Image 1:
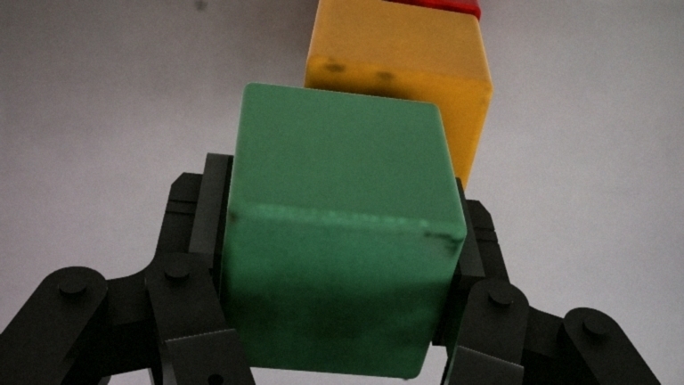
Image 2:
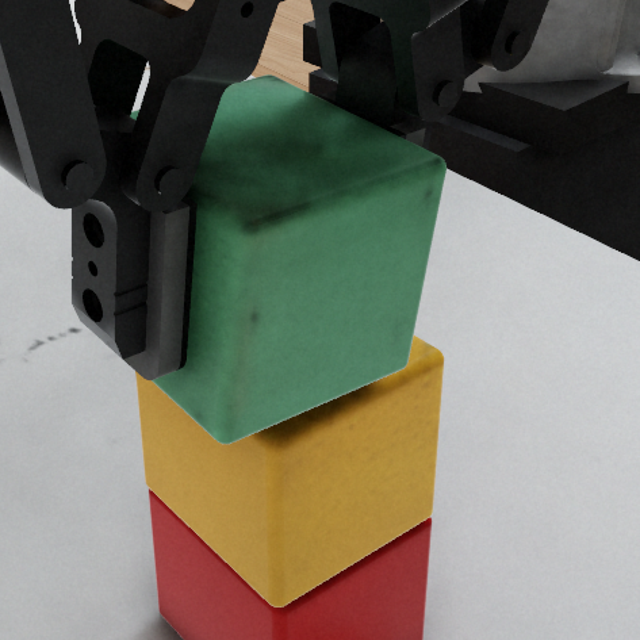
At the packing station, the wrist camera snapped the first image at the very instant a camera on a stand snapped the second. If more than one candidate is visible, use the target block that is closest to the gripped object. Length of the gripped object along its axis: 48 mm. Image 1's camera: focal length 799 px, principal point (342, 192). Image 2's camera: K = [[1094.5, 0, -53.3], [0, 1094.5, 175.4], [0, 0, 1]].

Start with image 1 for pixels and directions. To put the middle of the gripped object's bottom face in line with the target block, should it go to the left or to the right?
right
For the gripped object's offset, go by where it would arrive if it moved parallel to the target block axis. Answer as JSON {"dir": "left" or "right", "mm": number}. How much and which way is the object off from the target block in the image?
{"dir": "left", "mm": 14}
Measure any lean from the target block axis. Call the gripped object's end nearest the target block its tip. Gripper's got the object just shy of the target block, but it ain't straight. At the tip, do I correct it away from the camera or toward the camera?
Away
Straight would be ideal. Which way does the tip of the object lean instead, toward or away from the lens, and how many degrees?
Toward the lens, 4°
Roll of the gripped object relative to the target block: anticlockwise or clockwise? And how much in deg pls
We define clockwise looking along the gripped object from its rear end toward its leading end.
clockwise, 1 degree
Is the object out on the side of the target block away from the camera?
Yes
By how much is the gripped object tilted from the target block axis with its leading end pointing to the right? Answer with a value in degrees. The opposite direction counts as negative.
-5
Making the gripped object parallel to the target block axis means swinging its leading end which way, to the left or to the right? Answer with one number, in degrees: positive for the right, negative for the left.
5
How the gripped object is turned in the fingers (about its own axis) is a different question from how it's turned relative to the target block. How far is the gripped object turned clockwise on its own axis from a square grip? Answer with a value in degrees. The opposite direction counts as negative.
1
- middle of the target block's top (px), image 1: (385, 153)
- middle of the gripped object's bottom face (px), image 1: (329, 168)
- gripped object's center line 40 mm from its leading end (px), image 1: (332, 278)
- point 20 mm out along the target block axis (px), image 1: (384, 196)
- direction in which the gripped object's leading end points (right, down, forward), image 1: [-0.03, -0.62, 0.78]
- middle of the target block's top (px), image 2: (281, 339)
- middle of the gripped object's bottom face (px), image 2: (237, 344)
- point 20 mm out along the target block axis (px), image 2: (280, 262)
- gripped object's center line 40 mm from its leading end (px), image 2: (255, 174)
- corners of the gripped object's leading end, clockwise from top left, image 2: (79, 320), (250, 259), (410, 371), (222, 452)
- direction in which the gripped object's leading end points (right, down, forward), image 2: [0.04, 0.88, 0.48]
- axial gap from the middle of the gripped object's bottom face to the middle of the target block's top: 7 mm
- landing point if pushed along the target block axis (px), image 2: (238, 371)
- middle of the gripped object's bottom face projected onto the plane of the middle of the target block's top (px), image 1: (331, 153)
